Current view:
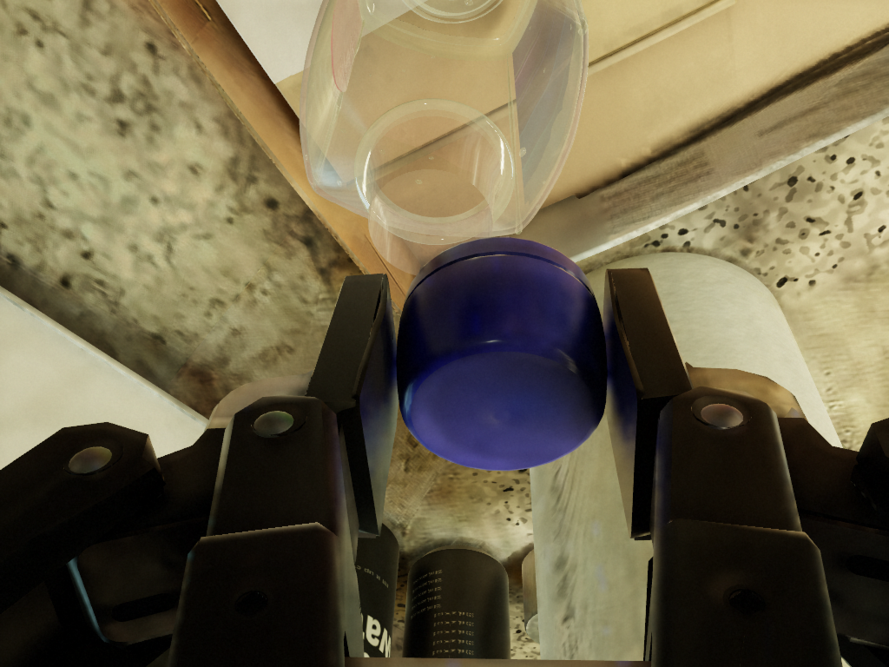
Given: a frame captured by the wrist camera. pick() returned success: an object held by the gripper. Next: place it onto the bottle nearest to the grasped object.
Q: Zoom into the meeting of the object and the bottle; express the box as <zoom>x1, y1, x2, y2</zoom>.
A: <zoom>320, 130, 700, 510</zoom>
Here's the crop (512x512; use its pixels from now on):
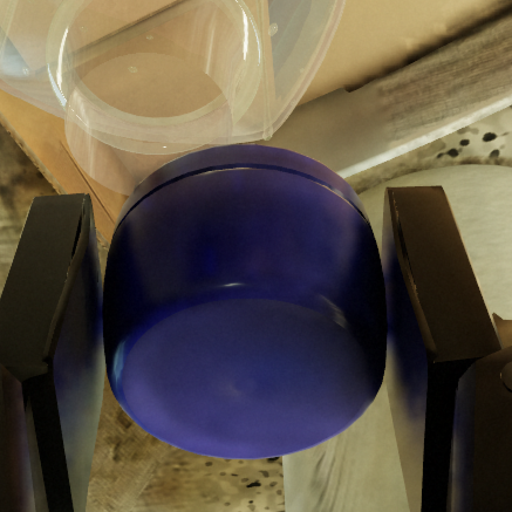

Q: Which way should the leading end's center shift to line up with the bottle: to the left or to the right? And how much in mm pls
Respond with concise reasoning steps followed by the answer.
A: Leading end at (241,240), bottle at (148,129)
Gap along the axis ≈ 25.5 mm
Pushed straight on, it lands at (237,125)
Its miss has a component of 89.3 px to the right
Scale that way ≈ 7.44 px/mm
Offset = 89.3 / 7.44 = 12.0 mm
Final answer: left, 12.0 mm

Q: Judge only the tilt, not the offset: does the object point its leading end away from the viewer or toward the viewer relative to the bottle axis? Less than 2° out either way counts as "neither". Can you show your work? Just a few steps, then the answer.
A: Leading end at (241,240)
20 mm back along its center line: (245,371)
If it were straight, that would be at (245,358)
The difference has a component of 13.6 px away from the viewer
At about 7.03 px/mm, that's 13.6 / 7.03 = 1.9 mm
Its tail end leans asin(1.9 / 20) = 5° that way, so its leading end points toward the viewer
Final answer: toward

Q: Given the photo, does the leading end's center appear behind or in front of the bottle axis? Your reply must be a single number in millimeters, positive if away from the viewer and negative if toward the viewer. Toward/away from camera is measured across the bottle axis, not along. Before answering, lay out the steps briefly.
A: Leading end at (241,240), bottle at (148,129)
Gap along the axis ≈ 25.5 mm
Pushed straight on, it lands at (237,125)
Its miss has a component of 6.5 px toward the viewer
Scale that way ≈ 6.39 px/mm
Offset = 6.5 / 6.39 = 1.0 mm
Final answer: -1.0

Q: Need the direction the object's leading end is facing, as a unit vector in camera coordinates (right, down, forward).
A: [0.03, -0.70, 0.71]
